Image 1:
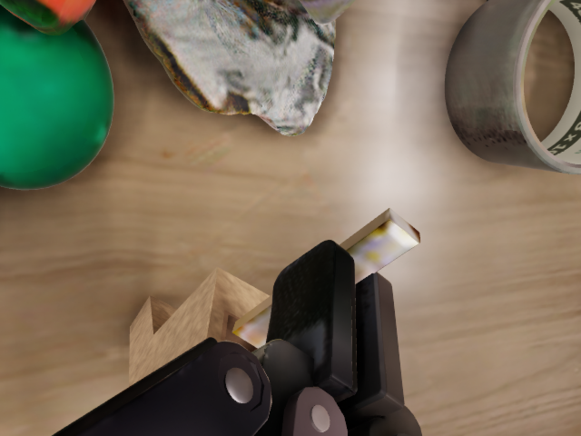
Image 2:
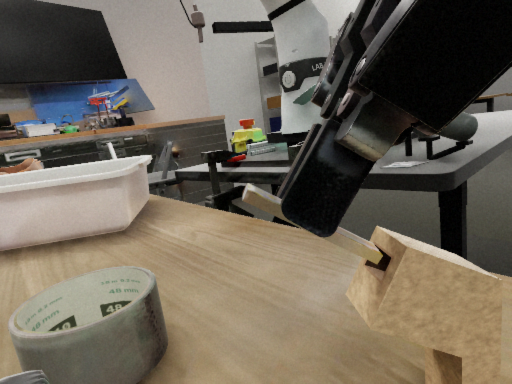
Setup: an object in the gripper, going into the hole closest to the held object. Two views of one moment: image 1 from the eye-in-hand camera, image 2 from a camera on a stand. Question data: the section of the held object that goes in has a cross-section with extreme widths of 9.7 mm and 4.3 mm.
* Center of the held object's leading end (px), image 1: (246, 336)
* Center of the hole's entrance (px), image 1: (248, 338)
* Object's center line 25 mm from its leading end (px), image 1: (306, 293)
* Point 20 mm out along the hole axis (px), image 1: (291, 299)
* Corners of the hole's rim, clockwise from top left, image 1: (228, 314), (269, 335), (268, 362), (225, 340)
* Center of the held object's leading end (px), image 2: (376, 253)
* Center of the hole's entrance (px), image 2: (377, 261)
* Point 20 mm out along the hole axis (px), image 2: (332, 246)
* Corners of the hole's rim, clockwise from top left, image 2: (374, 243), (391, 257), (380, 280), (364, 264)
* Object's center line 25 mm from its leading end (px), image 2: (320, 227)
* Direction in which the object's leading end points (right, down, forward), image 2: [0.90, 0.43, 0.12]
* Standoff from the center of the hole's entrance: 3.7 mm
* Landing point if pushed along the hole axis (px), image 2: (384, 256)
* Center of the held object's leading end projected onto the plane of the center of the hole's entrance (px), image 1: (238, 343)
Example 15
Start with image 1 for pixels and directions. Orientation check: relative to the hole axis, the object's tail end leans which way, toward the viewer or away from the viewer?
Toward
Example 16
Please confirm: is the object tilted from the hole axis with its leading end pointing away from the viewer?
Yes
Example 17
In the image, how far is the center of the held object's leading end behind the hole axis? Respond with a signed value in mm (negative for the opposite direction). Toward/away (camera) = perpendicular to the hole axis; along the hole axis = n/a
-4.6
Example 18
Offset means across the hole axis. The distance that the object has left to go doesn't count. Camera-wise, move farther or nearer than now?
Farther
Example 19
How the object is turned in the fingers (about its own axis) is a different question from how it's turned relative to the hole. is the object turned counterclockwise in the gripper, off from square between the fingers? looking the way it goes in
no
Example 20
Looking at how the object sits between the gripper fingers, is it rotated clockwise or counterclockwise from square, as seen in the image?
Clockwise
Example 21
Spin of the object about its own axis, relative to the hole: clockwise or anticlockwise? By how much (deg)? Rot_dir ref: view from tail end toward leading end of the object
9° clockwise
